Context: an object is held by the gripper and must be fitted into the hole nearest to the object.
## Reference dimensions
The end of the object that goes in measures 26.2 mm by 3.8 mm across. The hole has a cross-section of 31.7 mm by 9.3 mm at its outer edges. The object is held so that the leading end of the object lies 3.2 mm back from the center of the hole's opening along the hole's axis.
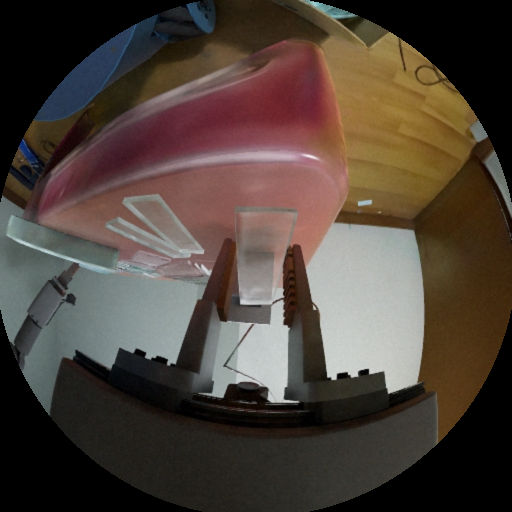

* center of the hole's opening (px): (242, 300)
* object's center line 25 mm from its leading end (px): (257, 288)
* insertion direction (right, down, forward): [0.02, 0.29, 0.96]
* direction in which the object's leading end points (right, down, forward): [-0.04, 0.62, 0.78]
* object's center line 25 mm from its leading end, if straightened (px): (255, 301)
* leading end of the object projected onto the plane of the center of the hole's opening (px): (256, 302)

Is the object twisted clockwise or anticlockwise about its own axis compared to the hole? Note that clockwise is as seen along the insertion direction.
anticlockwise

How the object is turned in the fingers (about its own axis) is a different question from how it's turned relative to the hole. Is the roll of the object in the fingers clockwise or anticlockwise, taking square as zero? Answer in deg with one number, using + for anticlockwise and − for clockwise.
6

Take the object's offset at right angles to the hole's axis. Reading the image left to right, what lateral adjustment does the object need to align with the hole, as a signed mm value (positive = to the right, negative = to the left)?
-11.2 mm

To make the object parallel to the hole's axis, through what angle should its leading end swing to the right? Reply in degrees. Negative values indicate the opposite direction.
3

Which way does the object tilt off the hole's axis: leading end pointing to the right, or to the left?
left

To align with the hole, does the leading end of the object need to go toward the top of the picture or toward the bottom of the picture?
up

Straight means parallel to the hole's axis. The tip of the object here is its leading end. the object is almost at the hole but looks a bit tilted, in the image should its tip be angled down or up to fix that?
its tip should be angled up.

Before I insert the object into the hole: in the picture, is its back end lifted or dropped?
Lifted
